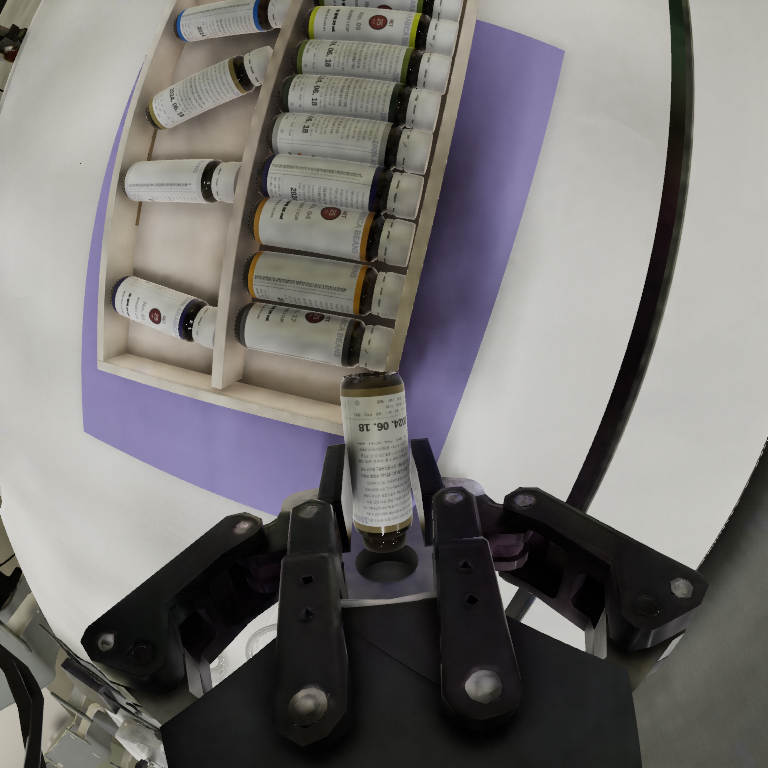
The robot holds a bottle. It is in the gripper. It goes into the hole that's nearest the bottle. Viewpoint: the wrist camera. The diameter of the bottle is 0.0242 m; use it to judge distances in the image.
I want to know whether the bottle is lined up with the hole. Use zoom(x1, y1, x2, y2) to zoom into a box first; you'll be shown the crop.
zoom(200, 360, 510, 670)
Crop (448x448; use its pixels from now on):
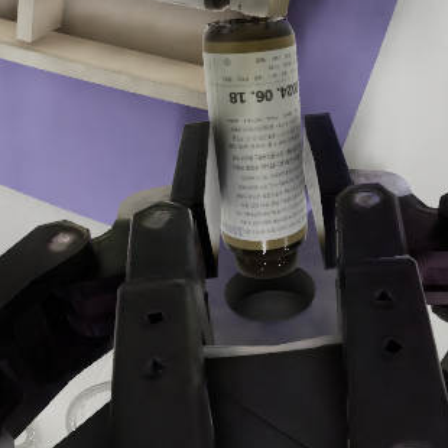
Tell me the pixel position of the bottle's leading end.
[267, 262]
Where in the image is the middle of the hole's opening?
[269, 290]
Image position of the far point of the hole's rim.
[267, 262]
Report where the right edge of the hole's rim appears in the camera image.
[315, 286]
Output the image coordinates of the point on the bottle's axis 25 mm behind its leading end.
[260, 184]
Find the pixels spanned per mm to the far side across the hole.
2.1
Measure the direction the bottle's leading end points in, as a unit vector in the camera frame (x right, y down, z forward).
[0.08, 0.99, 0.11]
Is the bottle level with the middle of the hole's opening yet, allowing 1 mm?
no
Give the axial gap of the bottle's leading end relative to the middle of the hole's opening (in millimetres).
12.7
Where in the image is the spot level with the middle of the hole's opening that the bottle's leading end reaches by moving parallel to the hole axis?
[270, 294]
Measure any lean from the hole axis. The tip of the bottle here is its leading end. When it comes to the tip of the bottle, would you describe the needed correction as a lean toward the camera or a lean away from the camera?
Away
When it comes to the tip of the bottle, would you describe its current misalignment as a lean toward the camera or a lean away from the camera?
Toward
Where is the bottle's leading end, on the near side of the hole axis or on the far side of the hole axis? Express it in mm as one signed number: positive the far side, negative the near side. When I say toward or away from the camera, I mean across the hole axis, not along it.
-1.8
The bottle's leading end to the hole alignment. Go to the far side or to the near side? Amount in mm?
1.8 mm to the far side
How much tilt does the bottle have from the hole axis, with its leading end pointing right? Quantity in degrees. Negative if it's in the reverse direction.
0.1
